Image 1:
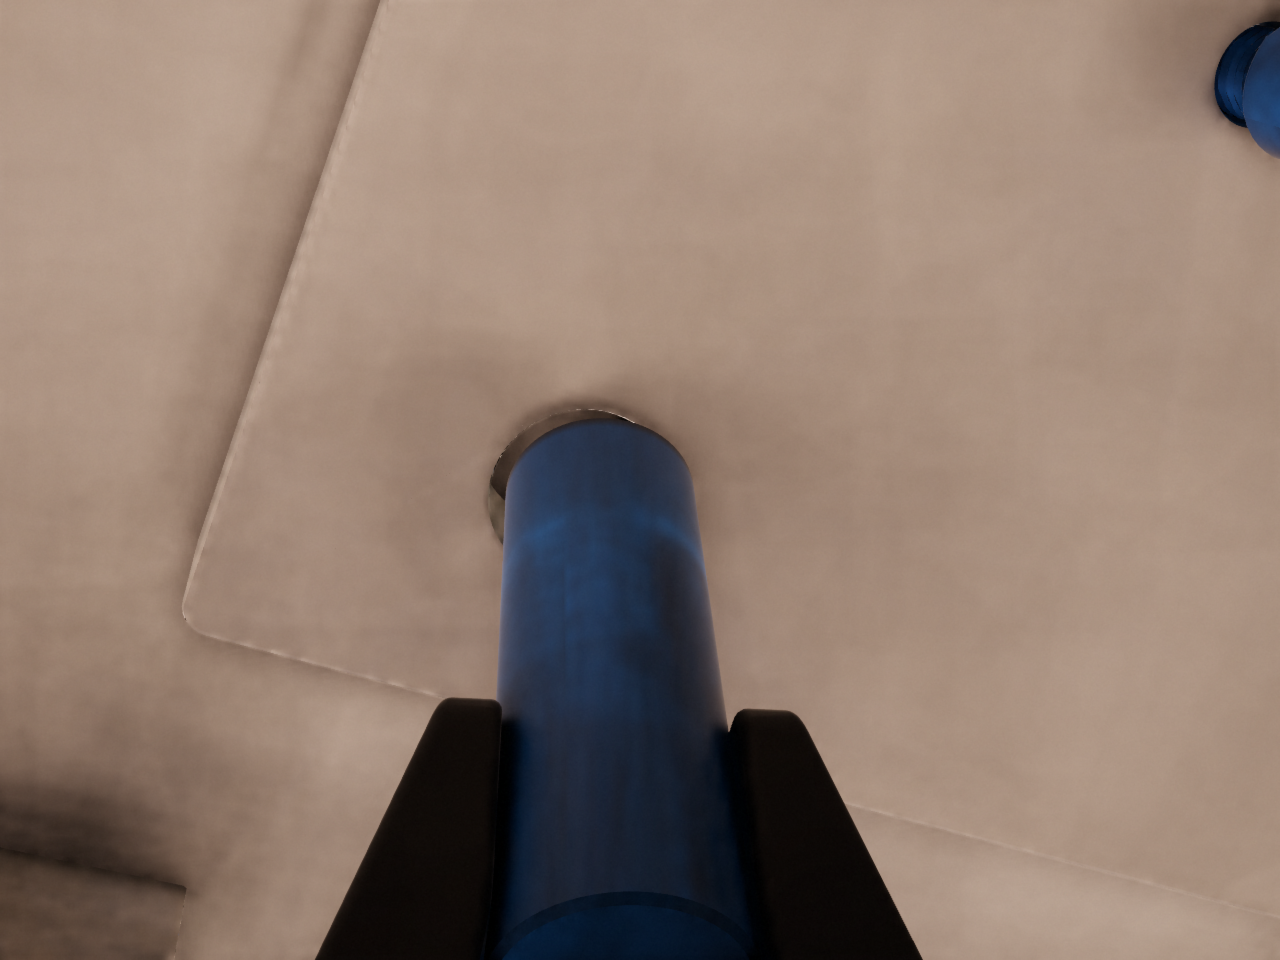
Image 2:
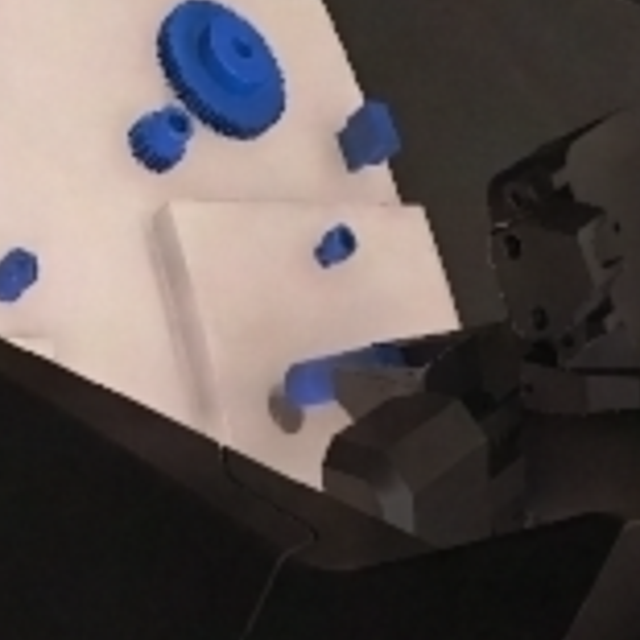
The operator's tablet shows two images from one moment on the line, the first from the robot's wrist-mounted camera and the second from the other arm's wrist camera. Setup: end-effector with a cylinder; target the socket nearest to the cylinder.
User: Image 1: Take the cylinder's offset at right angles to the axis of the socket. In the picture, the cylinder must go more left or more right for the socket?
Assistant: More left
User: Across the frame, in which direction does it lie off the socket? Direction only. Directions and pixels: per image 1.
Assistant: right
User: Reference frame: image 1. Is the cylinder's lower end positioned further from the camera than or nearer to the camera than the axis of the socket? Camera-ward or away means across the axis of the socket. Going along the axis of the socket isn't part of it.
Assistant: nearer
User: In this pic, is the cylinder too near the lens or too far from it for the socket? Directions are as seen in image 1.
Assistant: Too near
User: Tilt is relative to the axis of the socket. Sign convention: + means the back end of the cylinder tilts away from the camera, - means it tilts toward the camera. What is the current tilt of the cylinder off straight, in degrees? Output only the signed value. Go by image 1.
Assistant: +9
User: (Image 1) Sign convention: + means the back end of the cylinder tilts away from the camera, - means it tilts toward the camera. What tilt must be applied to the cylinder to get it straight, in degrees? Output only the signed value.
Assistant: -9
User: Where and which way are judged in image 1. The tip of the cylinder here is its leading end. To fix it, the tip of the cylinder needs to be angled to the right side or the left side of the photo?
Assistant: It needs to be angled to the left side.
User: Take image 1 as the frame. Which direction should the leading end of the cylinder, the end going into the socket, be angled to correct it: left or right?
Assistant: left
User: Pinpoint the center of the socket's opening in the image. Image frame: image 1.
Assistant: (581, 497)
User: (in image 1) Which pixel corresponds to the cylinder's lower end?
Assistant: (600, 494)
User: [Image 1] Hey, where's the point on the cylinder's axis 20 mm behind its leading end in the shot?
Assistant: (607, 651)
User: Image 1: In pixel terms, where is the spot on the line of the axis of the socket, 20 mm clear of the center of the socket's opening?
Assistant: (614, 596)
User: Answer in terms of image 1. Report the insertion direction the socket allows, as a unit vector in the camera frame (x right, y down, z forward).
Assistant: [-0.17, -0.39, 0.90]
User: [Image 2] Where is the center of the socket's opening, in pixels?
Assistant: (286, 409)
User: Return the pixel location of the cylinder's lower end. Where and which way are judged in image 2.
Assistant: (299, 385)
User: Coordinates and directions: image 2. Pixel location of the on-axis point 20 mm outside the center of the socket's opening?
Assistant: (320, 390)
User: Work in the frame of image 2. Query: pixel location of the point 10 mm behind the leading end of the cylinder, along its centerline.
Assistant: (316, 381)
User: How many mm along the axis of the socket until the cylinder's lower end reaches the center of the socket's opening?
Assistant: 11.6 mm
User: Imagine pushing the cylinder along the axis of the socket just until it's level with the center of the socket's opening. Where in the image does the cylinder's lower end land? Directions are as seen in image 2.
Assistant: (279, 396)
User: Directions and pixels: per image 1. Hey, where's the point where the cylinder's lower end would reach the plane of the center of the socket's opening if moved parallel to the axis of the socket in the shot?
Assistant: (581, 444)
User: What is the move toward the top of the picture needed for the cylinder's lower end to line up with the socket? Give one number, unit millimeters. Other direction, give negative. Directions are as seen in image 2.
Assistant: -5.4
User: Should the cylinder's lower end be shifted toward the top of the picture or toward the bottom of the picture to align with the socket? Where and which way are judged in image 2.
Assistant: down
